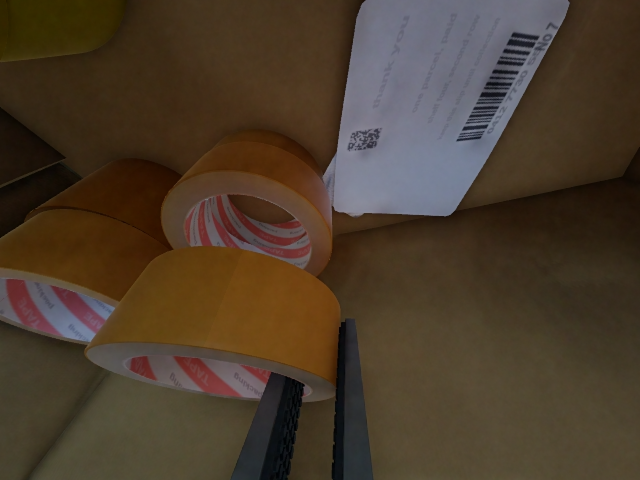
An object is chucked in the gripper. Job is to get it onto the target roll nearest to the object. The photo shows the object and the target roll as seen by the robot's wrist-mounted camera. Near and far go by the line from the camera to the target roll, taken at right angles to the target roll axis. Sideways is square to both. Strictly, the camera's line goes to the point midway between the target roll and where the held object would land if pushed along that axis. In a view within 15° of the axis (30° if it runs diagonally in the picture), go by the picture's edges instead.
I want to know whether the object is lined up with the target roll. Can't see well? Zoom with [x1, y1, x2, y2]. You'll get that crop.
[80, 60, 410, 390]
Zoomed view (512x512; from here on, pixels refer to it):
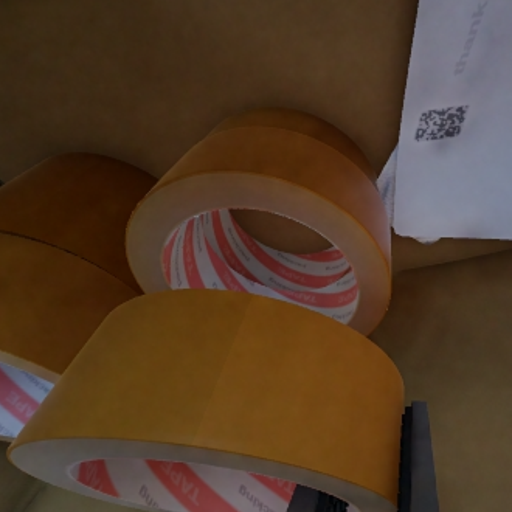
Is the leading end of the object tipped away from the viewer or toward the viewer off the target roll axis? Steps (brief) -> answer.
If it were straight, the object would be seen about 63° from end-on
It's seen about 66° from end-on
Its tail end leans 66 - 63 = 3° away from the viewer, so its leading end points toward the viewer
=> toward
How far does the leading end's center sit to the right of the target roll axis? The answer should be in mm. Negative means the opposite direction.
8.9
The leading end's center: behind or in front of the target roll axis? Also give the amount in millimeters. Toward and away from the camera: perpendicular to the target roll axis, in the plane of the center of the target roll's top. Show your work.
Leading end at (260, 382), target roll at (264, 289)
Gap along the axis ≈ 34.6 mm
Pushed straight on, it lands at (281, 308)
Its miss has a component of 13.5 px away from the viewer
Scale that way ≈ 1.58 px/mm
Offset = 13.5 / 1.58 = 8.5 mm
=> behind, 8.5 mm
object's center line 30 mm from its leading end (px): (230, 478)
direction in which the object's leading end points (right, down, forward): [0.07, -0.73, 0.68]
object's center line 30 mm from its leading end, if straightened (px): (233, 477)
